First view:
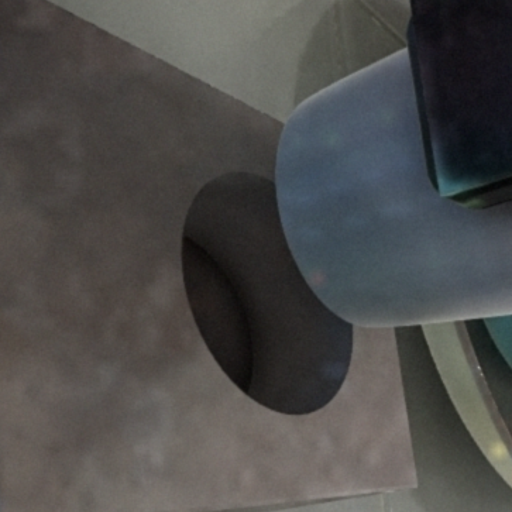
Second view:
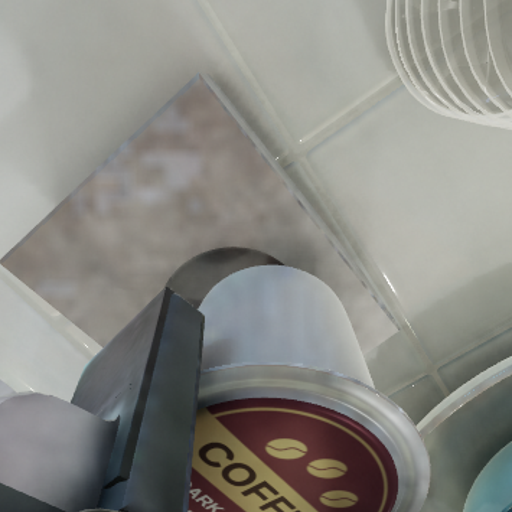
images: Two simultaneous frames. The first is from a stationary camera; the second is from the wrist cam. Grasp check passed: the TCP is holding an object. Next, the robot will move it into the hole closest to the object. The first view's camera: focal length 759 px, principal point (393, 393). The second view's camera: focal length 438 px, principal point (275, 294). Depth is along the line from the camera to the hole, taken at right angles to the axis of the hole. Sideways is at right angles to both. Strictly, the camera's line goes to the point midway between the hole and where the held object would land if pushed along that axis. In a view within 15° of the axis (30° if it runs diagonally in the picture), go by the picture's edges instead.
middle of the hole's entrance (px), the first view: (278, 293)
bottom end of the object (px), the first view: (348, 215)
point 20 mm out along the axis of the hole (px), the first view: (376, 257)
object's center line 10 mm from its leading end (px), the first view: (400, 200)
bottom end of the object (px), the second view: (271, 330)
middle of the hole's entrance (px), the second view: (234, 317)
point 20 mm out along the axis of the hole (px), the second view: (234, 357)
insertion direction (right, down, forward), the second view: [-0.08, -0.44, 0.89]
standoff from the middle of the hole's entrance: 14.1 mm
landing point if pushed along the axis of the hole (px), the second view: (267, 303)
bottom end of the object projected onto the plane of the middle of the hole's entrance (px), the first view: (283, 241)

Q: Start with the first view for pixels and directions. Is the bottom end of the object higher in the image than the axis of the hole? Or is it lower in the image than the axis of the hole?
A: higher

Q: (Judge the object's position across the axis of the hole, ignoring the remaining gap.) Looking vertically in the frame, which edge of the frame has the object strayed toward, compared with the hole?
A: The top edge

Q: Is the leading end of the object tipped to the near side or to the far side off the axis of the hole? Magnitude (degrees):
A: far side, 3 deg

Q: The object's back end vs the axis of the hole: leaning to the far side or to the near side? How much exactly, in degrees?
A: near side, 3 deg

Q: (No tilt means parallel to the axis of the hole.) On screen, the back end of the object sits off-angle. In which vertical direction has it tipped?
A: Down

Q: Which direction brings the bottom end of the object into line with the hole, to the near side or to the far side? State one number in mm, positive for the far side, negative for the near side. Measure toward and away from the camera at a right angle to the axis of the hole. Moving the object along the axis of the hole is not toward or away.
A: -6.7

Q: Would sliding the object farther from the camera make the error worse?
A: Yes

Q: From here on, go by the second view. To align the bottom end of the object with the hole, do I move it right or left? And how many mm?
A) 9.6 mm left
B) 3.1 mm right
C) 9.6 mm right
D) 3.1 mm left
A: A

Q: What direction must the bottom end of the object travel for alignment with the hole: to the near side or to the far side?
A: far side

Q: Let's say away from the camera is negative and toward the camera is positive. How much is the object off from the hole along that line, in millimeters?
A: +3.4 mm
